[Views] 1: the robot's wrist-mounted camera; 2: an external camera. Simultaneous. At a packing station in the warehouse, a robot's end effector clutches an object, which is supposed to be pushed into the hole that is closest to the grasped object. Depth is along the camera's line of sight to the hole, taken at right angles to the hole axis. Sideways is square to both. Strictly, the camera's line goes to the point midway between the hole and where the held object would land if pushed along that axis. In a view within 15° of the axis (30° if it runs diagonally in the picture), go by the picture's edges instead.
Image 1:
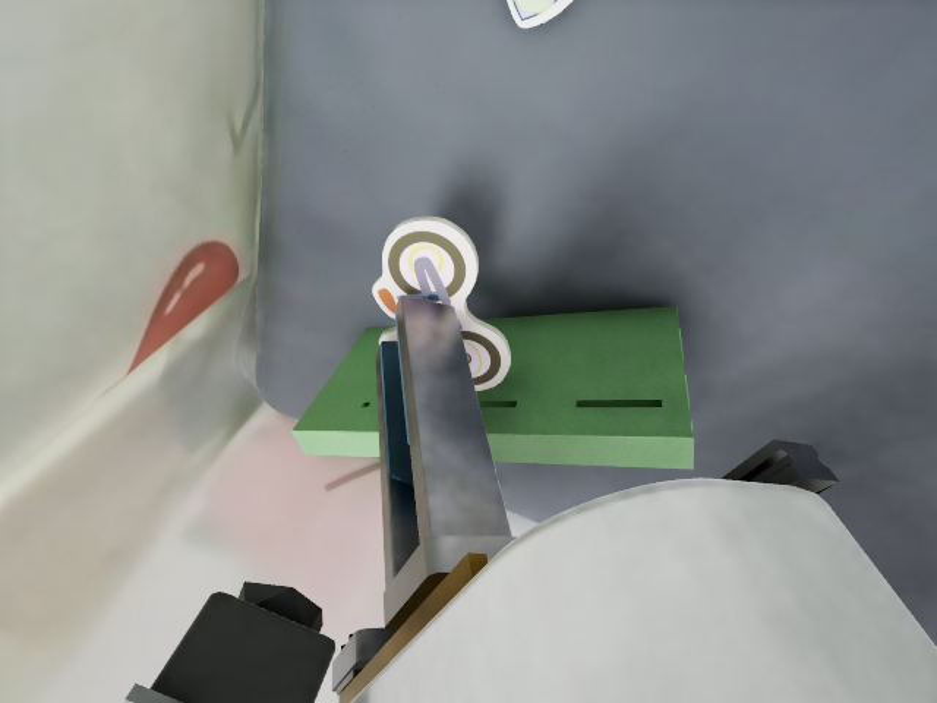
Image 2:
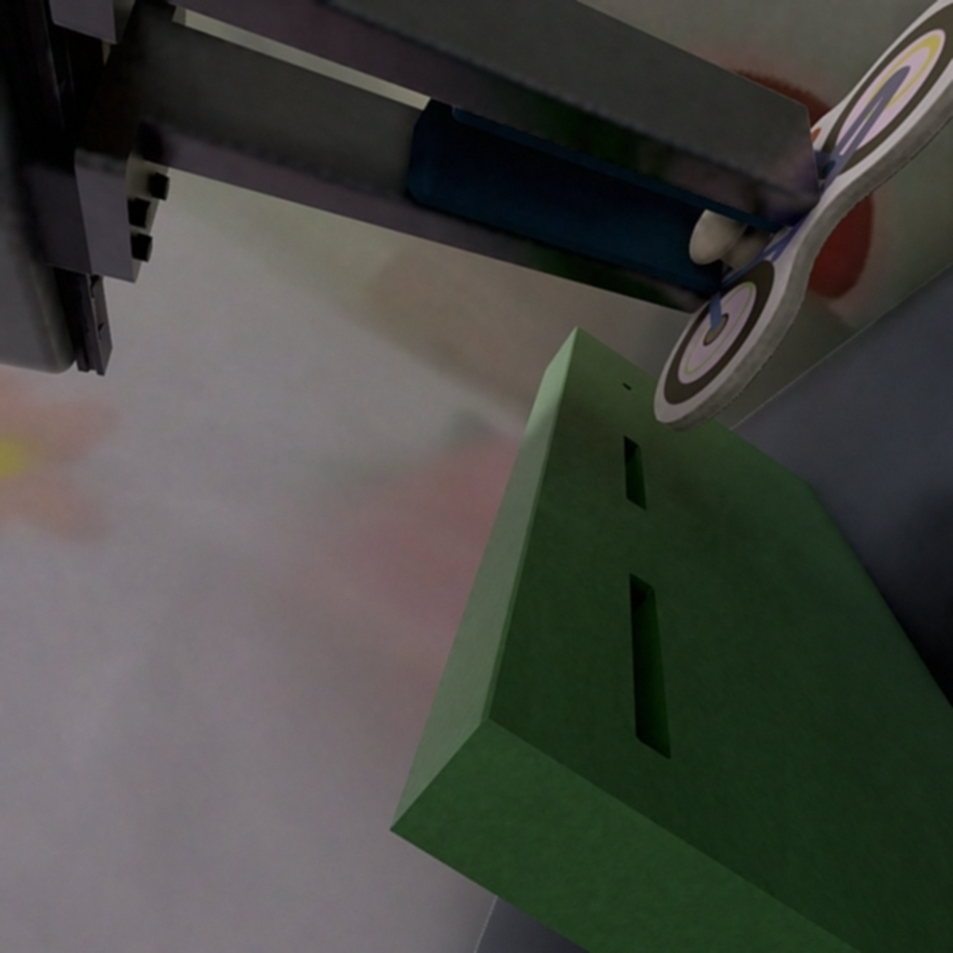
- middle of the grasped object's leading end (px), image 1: (479,388)
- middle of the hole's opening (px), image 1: (480,404)
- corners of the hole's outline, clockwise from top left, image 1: (447,401), (517,400), (515,407), (444,407)
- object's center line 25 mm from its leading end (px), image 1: (462,336)
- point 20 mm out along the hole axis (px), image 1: (468,365)
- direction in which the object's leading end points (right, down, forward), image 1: [0.26, 0.79, 0.56]
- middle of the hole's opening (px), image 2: (634,469)
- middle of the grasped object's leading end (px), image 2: (662,421)
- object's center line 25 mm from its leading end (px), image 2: (763,289)
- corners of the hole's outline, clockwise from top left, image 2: (623,435), (640,446), (647,512), (626,498)
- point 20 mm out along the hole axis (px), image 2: (709,376)
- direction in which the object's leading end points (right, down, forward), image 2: [-0.51, 0.76, 0.39]
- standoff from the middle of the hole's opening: 10.3 mm
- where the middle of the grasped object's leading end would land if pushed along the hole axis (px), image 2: (624,468)
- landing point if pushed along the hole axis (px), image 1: (485,407)

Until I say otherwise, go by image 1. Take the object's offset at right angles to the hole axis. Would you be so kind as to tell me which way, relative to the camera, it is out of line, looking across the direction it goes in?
Toward the camera

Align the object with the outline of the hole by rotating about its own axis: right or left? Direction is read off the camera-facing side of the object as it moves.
left

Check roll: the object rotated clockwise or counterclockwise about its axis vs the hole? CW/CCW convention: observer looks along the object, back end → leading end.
counterclockwise

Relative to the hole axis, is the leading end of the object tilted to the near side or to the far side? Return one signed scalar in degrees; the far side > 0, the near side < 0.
0

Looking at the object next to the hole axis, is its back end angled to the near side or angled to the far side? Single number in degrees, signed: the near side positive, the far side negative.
0

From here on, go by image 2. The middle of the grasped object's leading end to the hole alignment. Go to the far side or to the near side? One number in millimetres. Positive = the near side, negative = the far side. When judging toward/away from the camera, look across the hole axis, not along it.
-3.2
